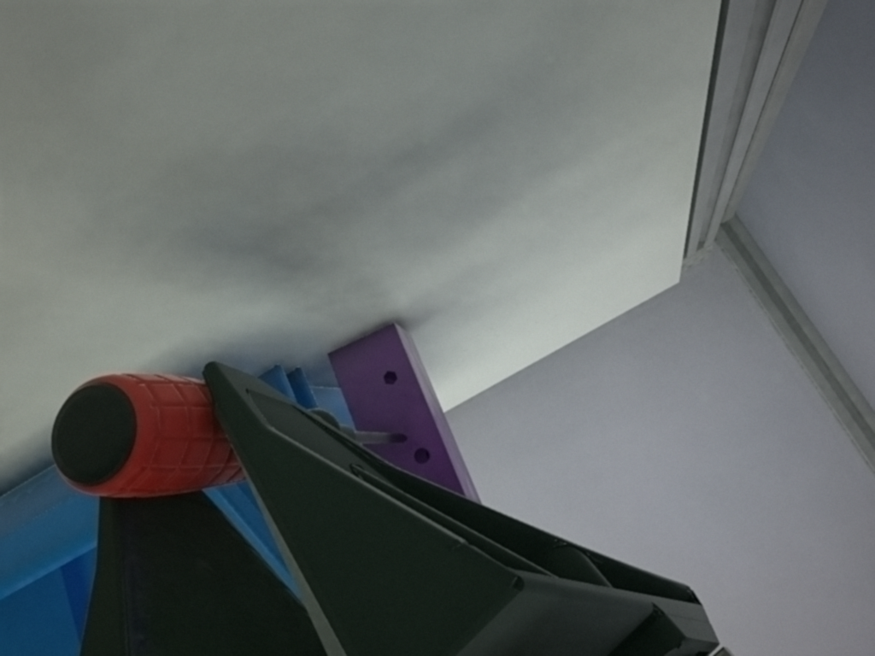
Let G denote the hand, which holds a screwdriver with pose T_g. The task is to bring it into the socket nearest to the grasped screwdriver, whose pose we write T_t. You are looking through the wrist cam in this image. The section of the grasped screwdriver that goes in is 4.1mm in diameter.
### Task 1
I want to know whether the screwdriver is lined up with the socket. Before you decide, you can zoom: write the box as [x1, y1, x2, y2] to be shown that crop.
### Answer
[360, 390, 460, 490]
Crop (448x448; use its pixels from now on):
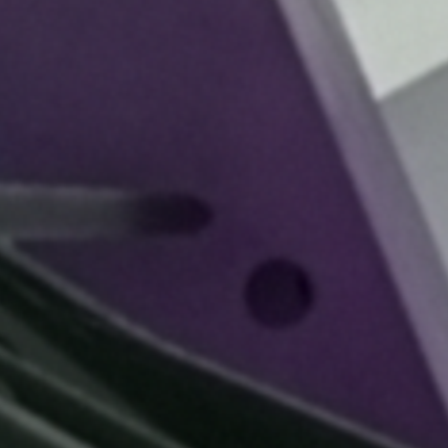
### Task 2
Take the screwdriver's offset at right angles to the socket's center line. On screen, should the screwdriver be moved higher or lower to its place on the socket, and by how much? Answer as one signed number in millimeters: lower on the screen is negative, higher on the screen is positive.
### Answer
-7.6 mm
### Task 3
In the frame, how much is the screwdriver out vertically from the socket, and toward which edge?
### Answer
7.6 mm, toward the top edge
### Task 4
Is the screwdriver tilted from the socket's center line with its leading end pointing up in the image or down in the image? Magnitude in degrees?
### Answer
1.1° down
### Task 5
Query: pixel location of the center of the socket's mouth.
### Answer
[278, 293]
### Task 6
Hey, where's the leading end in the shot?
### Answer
[206, 215]
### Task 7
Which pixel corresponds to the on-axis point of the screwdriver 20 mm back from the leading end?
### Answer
[137, 214]
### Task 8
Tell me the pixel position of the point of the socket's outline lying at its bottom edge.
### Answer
[277, 330]
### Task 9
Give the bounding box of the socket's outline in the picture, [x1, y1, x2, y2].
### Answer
[243, 257, 313, 330]
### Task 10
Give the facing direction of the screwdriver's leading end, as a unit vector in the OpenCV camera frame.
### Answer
[0.26, 0.19, 0.95]
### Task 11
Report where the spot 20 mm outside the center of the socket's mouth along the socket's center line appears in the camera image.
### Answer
[233, 303]
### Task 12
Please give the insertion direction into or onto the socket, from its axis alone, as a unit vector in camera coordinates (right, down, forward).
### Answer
[0.18, 0.18, 0.97]
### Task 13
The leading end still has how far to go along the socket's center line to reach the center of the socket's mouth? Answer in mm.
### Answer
Unclear from nearly end-on: about 0 to 21 mm. A look from the side would settle it.
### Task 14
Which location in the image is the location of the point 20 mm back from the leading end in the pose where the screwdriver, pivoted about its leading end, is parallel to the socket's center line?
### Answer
[155, 218]
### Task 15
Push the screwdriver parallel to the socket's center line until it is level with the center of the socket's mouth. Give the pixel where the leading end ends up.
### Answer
[212, 215]
